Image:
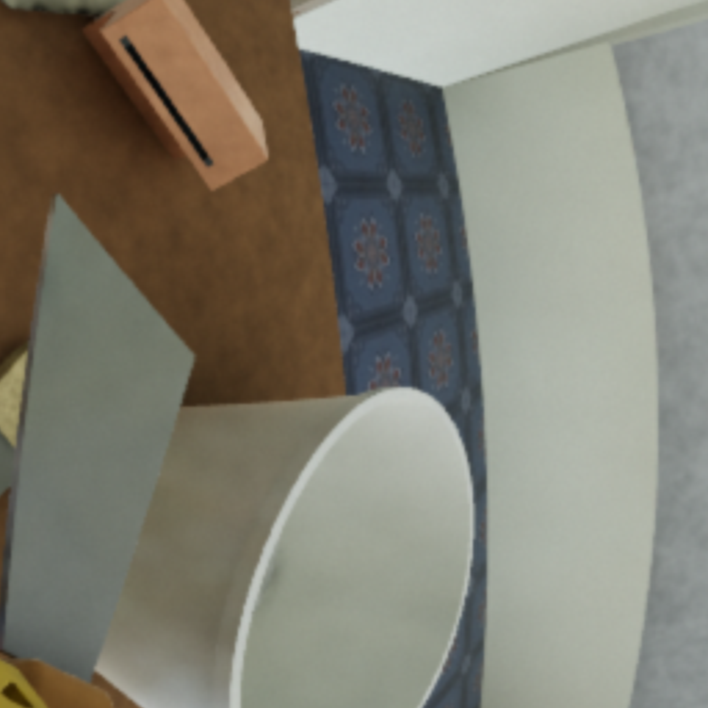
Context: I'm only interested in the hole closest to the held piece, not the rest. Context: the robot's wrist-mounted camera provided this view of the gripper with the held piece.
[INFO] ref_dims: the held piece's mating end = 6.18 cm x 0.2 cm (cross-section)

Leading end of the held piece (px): (128, 281)
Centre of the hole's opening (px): (168, 103)
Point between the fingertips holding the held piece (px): (36, 706)
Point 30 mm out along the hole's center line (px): (162, 127)
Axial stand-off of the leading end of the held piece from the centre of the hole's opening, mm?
Can't tell exactly from this far: probably 118 to 148 mm. A closer look would settle it.
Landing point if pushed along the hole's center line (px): (166, 103)
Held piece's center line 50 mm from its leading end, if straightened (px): (98, 425)
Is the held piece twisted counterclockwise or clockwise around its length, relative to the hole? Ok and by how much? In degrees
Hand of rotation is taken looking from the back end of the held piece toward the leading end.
Clockwise, 0.4°
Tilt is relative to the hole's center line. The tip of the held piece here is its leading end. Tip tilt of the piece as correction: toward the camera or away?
As correction, the tip should be tilted 4.6° away from the camera.
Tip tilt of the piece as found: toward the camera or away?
As found, the tip is tilted 4.6° toward the camera.
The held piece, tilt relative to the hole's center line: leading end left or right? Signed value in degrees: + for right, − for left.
0.4
